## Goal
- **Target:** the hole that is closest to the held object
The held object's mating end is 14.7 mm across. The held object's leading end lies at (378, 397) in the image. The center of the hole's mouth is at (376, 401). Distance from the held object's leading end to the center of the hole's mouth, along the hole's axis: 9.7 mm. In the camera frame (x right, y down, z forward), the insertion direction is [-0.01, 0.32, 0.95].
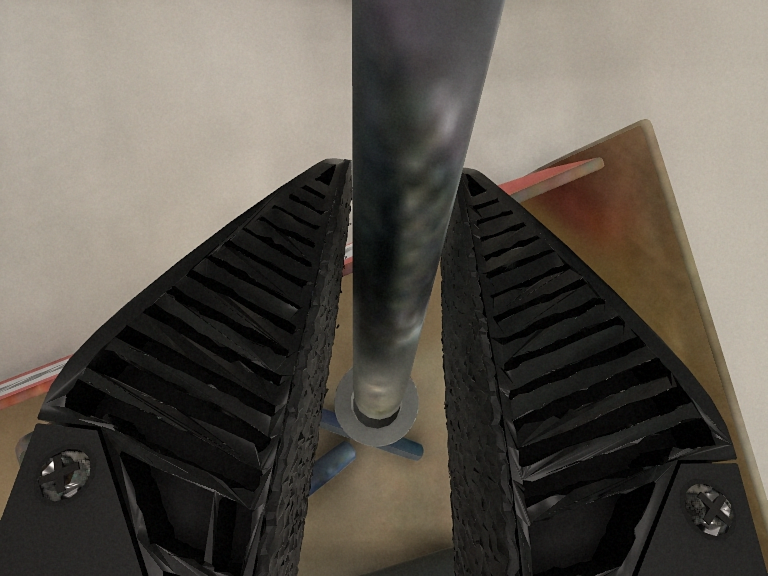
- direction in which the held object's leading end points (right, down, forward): [-0.06, 0.59, 0.81]
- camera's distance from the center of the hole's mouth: 13.5 cm
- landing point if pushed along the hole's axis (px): (378, 400)
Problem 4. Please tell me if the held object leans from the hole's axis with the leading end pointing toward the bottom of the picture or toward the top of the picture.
down
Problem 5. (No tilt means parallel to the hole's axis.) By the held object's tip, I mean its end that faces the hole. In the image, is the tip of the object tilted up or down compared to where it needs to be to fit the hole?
down
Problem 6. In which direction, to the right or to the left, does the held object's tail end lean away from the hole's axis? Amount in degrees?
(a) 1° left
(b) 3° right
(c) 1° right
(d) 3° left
b
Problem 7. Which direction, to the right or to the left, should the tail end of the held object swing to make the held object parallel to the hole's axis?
left
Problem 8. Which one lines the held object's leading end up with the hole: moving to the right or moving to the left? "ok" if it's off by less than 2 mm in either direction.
ok
